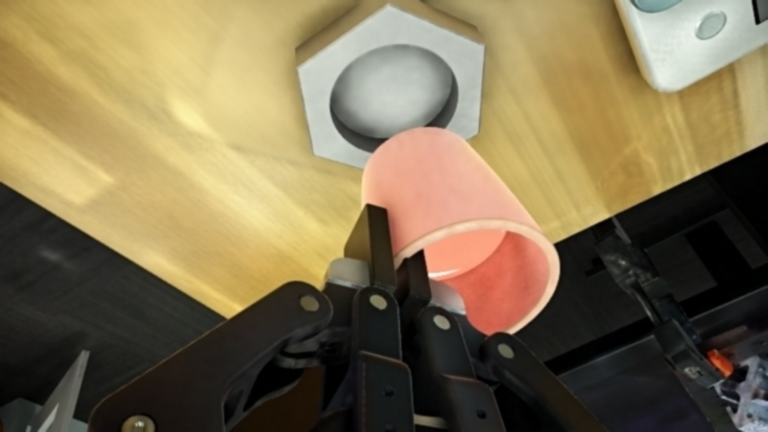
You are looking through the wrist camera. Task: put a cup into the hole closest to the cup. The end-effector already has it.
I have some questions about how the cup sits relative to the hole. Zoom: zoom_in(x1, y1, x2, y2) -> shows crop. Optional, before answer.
zoom_in(150, 0, 580, 430)
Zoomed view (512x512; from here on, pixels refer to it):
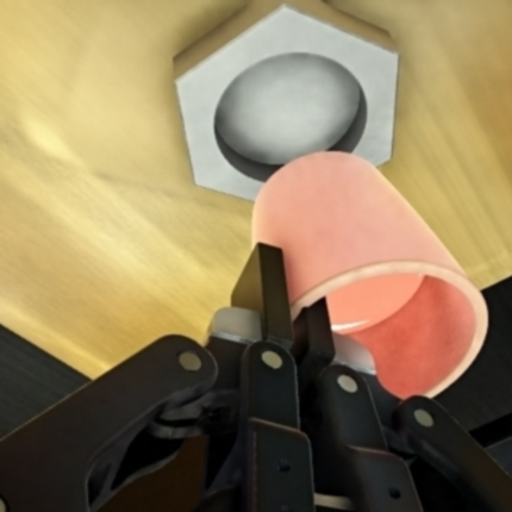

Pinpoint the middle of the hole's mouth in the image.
x=291, y=123

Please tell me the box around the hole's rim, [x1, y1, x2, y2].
[214, 52, 367, 183]

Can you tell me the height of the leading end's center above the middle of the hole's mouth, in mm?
29 mm

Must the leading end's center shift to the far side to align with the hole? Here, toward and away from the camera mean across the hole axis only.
No

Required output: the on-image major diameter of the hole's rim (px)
155 px

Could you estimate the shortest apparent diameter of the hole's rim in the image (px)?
129 px

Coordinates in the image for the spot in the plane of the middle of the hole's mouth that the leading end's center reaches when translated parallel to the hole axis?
x=306, y=157

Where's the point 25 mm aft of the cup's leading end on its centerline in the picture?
x=338, y=255

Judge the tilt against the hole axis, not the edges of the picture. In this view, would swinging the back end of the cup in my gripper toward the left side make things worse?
No

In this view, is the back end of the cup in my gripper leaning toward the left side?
No

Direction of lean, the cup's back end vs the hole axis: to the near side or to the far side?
Near side

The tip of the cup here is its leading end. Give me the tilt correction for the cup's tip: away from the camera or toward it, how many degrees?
Toward the camera, 3.5°

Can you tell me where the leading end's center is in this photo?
x=319, y=208

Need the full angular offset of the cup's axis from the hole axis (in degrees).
5.3°
